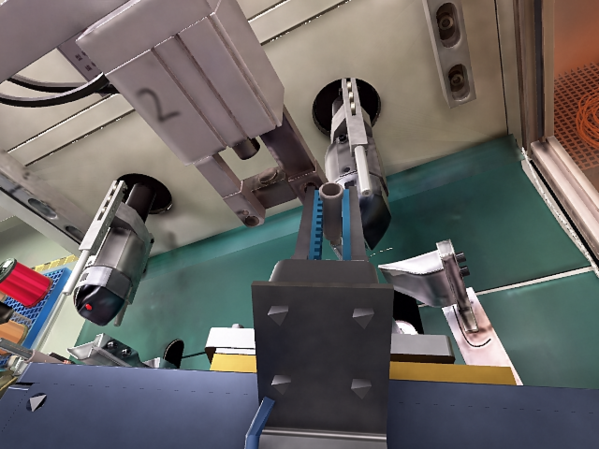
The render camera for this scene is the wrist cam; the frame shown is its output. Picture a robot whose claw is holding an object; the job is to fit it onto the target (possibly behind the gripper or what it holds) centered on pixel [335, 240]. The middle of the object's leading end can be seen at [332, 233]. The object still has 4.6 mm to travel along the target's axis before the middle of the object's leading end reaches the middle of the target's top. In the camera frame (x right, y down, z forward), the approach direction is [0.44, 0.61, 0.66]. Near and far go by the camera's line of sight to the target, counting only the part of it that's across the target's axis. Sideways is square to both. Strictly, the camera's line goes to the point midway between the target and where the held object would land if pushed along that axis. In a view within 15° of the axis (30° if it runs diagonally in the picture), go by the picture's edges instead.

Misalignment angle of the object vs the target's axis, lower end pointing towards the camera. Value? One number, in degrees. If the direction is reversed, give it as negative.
-9
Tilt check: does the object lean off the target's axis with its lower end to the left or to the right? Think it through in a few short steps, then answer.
Lower end at [332, 233]
30 mm back along its center line: [331, 190]
If it were straight, that would be at [307, 194]
The difference has a component of 22.5 px to the right
At about 2.23 px/mm, that's 22.5 / 2.23 = 10.1 mm
Its tail end leans asin(10.1 / 30) = 20° that way, so its lower end points to the left
=> Left
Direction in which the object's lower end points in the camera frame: [0.08, 0.67, 0.74]
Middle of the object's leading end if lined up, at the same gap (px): [332, 235]
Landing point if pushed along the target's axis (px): [335, 239]
